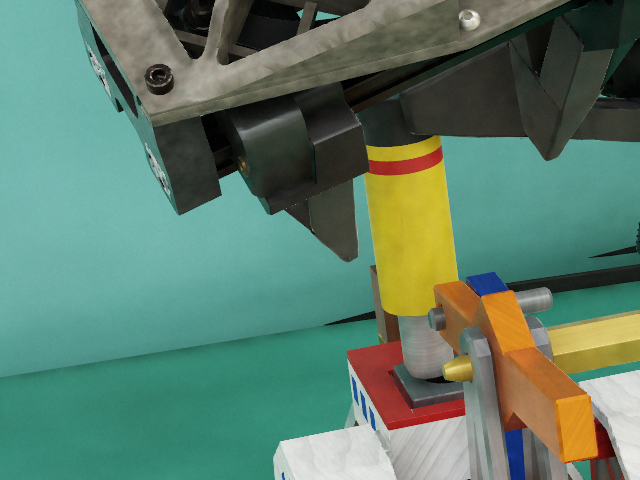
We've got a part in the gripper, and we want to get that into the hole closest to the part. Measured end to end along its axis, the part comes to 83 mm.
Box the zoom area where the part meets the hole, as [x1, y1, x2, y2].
[310, 210, 530, 430]
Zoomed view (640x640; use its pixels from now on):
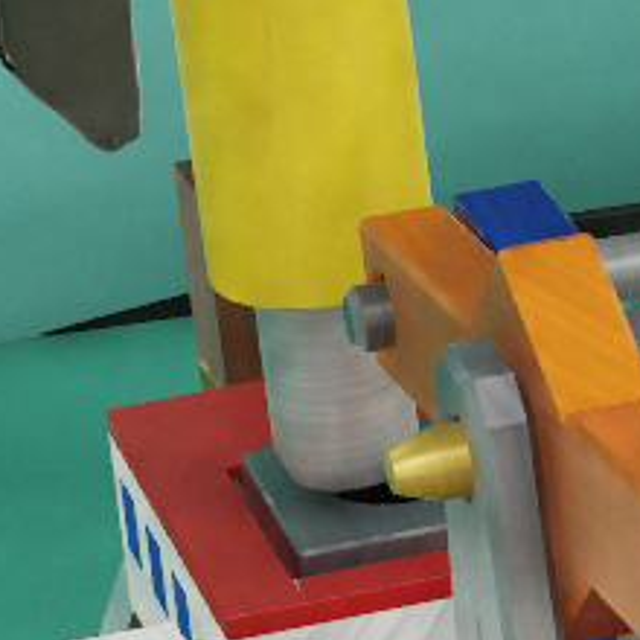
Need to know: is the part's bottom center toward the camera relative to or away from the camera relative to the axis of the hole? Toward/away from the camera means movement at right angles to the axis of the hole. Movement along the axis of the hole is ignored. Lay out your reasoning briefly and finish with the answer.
Bottom at [349, 465], hole at [396, 472]
Gap along the axis ≈ 2.0 mm
Pushed straight in, it lands at [351, 483]
Its miss has a component of 6.0 px toward the camera
Scale that way ≈ 4.2 px/mm
Offset = 6.0 / 4.2 = 1.4 mm
Answer: toward
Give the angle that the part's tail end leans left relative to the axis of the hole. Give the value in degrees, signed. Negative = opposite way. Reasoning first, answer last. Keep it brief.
Bottom at [349, 465]
30 mm back along its center line: [311, 177]
If it were straight, that would be at [316, 176]
The difference has a component of 4.7 px left
At about 10.58 px/mm, that's 4.7 / 10.58 = 0.4 mm
Its tail end leans asin(0.4 / 30) = 1° that way, so its bottom points right
Answer: 1
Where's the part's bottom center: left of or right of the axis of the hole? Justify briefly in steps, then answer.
Bottom at [349, 465], hole at [396, 472]
Gap along the axis ≈ 2.0 mm
Pushed straight in, it lands at [351, 483]
Its miss has a component of 45.7 px left
Scale that way ≈ 10.37 px/mm
Offset = 45.7 / 10.37 = 4.4 mm
Answer: left
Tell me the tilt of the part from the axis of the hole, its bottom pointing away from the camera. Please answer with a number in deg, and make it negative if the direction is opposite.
0
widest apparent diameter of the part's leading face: 132 px
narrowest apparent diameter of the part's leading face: 54 px
